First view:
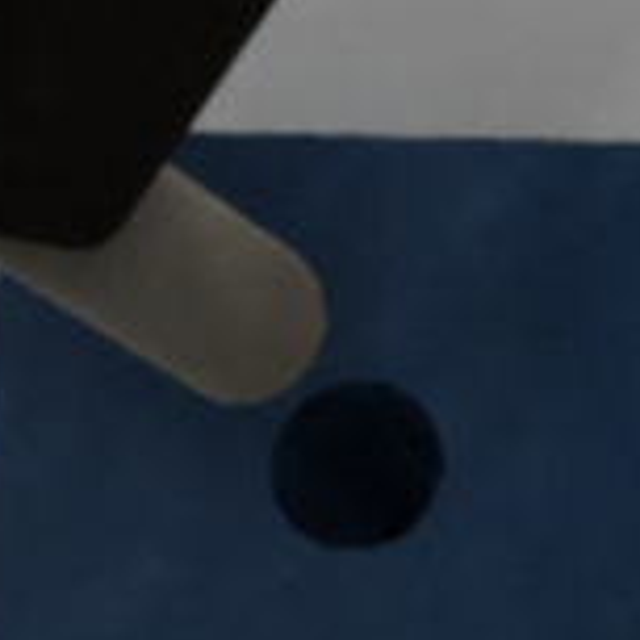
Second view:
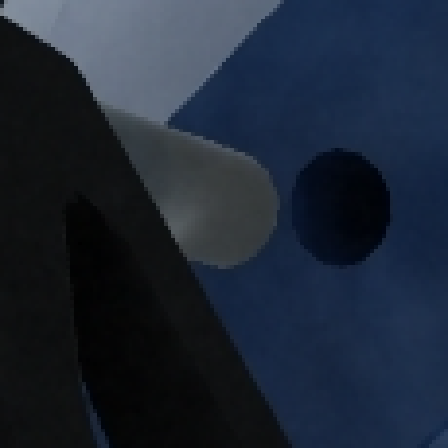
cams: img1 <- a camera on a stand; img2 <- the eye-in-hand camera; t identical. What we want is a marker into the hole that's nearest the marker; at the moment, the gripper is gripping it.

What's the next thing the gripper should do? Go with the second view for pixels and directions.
Swing the marker's tail end 8° down in the image and 2° away from the camera, pivoting on its leading end. Move the marker 1.5 mm away from the camera. Then guide it straight in.
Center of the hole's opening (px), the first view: (356, 464)
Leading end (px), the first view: (252, 326)
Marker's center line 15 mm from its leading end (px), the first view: (146, 256)
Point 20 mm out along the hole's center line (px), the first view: (271, 352)
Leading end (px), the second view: (232, 210)
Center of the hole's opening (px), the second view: (339, 207)
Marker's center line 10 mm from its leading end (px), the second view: (169, 191)
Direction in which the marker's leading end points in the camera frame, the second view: [0.47, 0.36, 0.80]
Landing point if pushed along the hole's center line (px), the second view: (354, 210)
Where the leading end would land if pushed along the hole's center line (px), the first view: (342, 444)
